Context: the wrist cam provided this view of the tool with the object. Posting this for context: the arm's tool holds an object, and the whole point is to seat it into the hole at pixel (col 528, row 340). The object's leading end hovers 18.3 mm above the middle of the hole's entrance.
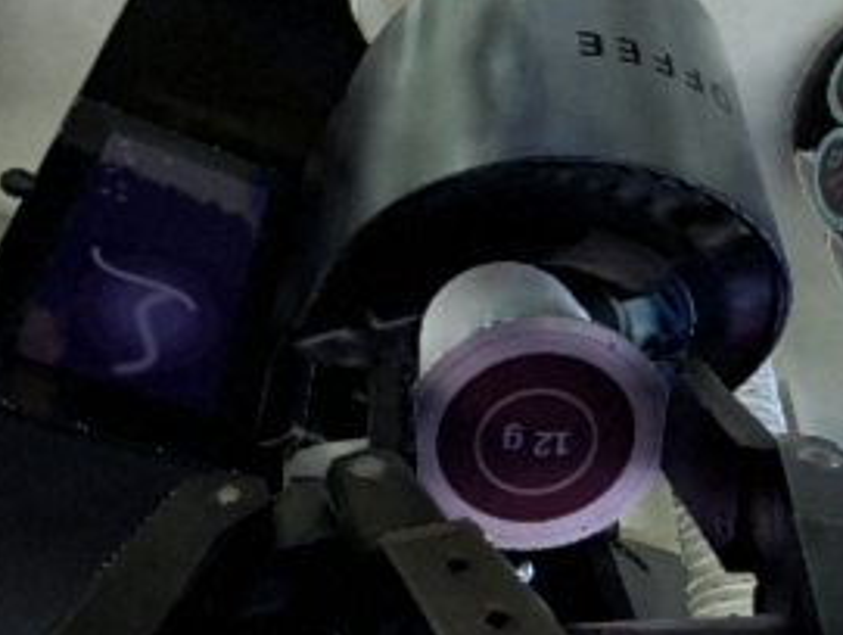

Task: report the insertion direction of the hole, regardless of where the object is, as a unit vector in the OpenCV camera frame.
[0.09, -0.75, 0.66]
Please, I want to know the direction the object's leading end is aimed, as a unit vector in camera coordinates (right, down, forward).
[-0.02, -0.38, 0.93]
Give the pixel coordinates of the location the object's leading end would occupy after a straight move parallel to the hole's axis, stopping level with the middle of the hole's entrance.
(499, 275)
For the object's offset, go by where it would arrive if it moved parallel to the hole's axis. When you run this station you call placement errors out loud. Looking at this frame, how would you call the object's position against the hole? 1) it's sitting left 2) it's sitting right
1
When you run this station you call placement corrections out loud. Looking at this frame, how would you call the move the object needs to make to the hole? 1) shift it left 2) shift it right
2
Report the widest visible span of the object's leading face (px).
160 px
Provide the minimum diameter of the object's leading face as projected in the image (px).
140 px
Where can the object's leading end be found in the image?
(499, 334)
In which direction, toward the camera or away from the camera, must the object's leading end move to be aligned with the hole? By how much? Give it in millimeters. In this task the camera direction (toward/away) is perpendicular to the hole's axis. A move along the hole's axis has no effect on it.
Away, 26.8 mm
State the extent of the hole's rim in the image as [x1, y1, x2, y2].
[426, 274, 632, 397]
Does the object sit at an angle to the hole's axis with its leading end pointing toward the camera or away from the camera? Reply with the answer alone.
Away
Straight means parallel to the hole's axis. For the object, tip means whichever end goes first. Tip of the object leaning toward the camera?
No
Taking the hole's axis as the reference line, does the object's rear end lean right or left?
Right
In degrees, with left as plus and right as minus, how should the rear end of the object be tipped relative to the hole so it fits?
+9°
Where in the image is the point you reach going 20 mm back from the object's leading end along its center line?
(514, 376)
